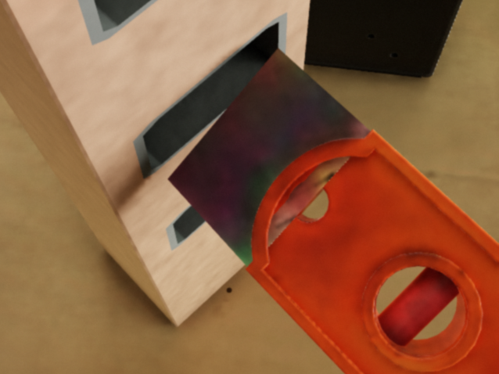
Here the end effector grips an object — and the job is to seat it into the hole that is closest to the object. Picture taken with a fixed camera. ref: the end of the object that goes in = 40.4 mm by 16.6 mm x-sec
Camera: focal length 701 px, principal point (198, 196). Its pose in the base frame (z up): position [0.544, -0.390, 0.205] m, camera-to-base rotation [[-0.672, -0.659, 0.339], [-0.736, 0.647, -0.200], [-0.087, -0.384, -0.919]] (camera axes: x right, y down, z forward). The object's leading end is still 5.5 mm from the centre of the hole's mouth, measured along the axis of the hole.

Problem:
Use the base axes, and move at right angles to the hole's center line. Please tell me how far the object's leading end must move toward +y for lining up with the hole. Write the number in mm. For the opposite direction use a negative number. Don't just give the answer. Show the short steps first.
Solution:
Move toward the bottom of the picture ≈ -1.7 mm, along [0.00, 0.94, -0.33]
Move away from the viewer ≈ 2.4 mm, along [0.00, -0.33, -0.94]
y: -1.7 × 0.94 + 2.4 × -0.33 = -2.4 mm
Answer: -2.4
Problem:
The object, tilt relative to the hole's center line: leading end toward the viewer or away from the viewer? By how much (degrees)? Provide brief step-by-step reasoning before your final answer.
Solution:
If it were straight, the object would be seen about 67° from end-on
It's seen about 72° from end-on
Its rear end leans 72 - 67 = 5° away from the viewer, so its leading end points toward the viewer
Answer: Toward, 5°
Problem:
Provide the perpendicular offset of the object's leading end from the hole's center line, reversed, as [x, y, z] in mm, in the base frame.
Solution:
[0.0, -2.4, -1.7]
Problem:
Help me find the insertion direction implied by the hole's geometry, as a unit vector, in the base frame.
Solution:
[1.00, 0.00, 0.00]
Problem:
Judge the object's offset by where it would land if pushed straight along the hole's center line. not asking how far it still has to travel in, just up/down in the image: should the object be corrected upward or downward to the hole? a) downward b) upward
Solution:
b
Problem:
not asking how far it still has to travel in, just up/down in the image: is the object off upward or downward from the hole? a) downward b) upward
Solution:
a
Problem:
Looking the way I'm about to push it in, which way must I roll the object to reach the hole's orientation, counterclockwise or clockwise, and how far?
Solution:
Clockwise, 25°.
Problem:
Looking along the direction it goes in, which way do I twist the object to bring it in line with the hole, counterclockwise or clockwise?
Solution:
Twist it 25° clockwise.
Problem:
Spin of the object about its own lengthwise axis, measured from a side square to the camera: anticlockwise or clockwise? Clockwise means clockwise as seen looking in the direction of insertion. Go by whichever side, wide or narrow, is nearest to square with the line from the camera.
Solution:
Anticlockwise
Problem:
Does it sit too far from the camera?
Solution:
No.
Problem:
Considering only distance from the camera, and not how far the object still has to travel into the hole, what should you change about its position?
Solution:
Move it farther from the camera
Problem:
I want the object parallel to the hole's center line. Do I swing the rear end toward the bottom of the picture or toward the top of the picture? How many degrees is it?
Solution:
Up, 2°
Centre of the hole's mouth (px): (214, 97)
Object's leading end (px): (222, 114)
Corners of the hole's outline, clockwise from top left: (139, 134), (279, 18), (277, 65), (152, 171)
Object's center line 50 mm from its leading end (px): (378, 265)
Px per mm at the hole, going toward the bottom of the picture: 4.2
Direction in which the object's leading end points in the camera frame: [-0.67, -0.69, 0.26]
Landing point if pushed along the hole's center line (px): (206, 99)
